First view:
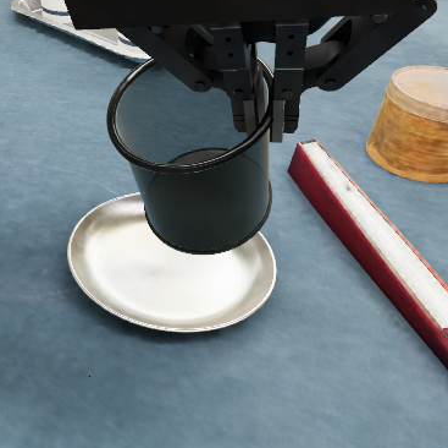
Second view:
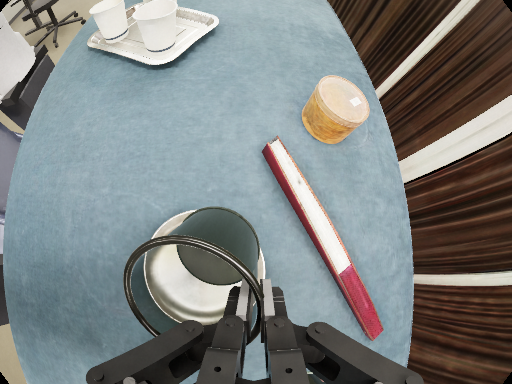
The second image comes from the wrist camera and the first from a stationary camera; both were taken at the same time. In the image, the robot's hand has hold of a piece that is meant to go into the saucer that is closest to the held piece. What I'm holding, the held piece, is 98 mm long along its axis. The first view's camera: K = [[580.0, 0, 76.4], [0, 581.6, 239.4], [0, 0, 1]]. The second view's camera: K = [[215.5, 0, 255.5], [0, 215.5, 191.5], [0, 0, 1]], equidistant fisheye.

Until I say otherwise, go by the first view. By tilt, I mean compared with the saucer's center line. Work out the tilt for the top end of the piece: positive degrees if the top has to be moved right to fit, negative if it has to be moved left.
+13°
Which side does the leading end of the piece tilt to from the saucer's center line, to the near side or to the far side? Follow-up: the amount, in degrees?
far side, 22°
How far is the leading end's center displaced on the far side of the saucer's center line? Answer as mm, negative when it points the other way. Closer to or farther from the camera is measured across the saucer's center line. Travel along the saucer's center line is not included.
+25.7
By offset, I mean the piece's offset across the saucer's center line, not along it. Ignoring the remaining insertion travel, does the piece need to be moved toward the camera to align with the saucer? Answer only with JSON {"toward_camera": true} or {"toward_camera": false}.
{"toward_camera": true}
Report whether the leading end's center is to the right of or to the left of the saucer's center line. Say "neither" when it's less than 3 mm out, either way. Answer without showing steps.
right
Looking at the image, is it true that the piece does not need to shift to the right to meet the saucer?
Yes
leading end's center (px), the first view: [206, 200]
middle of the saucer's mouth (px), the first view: [170, 252]
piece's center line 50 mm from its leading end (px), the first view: [196, 154]
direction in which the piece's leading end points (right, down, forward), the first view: [0.30, 0.50, 0.81]
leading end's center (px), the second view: [217, 247]
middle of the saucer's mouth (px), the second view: [203, 271]
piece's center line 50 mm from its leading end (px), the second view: [204, 271]
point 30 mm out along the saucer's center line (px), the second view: [201, 274]
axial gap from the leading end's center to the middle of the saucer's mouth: 28.6 mm
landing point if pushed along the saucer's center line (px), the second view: [217, 247]
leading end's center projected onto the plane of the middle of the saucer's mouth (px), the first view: [199, 233]
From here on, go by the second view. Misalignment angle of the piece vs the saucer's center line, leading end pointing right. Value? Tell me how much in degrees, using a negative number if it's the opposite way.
+11
